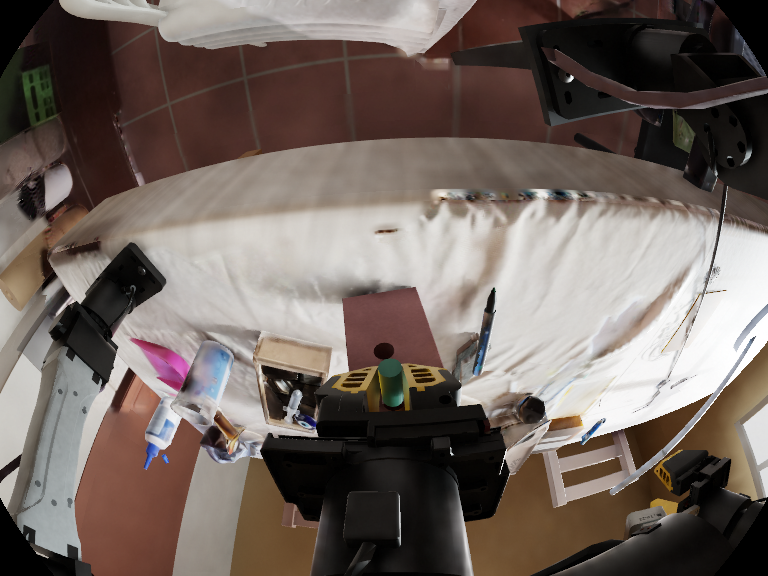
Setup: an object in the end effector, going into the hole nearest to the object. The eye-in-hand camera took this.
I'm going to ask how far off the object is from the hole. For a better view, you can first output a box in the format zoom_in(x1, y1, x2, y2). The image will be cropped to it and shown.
zoom_in(330, 360, 430, 460)
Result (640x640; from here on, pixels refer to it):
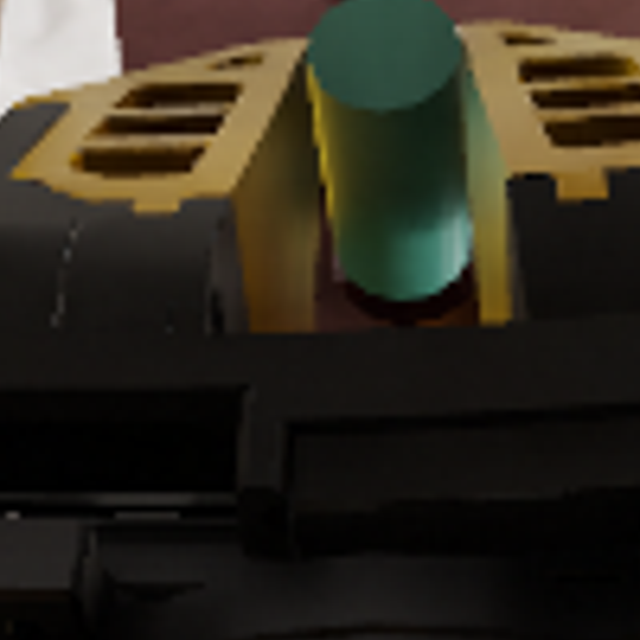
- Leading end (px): (403, 243)
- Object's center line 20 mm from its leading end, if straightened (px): (394, 156)
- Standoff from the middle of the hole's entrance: 4.2 mm

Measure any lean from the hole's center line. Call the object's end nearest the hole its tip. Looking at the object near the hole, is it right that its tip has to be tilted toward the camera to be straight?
No
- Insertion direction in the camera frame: [0.07, 0.74, 0.66]
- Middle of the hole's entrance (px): (408, 257)
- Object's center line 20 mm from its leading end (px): (393, 145)
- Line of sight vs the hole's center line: 27.0°
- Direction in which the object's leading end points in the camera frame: [0.07, 0.79, 0.61]
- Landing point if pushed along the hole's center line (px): (405, 260)
